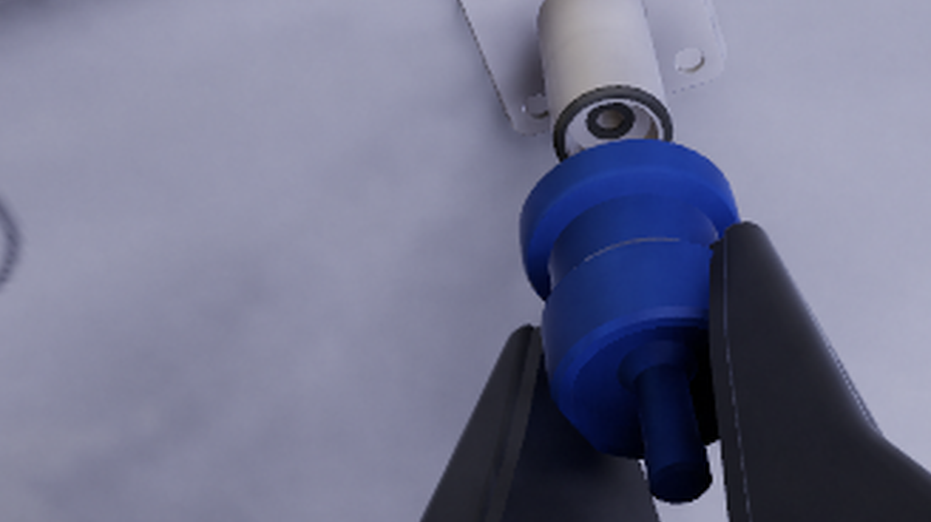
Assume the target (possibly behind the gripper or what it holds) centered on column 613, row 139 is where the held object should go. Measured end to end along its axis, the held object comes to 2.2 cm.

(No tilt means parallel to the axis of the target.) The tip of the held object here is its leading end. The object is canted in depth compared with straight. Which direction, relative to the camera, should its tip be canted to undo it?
Away from the camera
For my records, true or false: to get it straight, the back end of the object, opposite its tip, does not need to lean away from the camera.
True
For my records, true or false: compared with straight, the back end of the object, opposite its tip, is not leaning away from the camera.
False
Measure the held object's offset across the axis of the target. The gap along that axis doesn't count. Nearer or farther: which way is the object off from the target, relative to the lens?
Nearer
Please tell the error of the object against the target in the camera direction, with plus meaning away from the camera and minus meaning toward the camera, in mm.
-1.9 mm
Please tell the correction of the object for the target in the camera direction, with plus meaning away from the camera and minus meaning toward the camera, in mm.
+1.9 mm
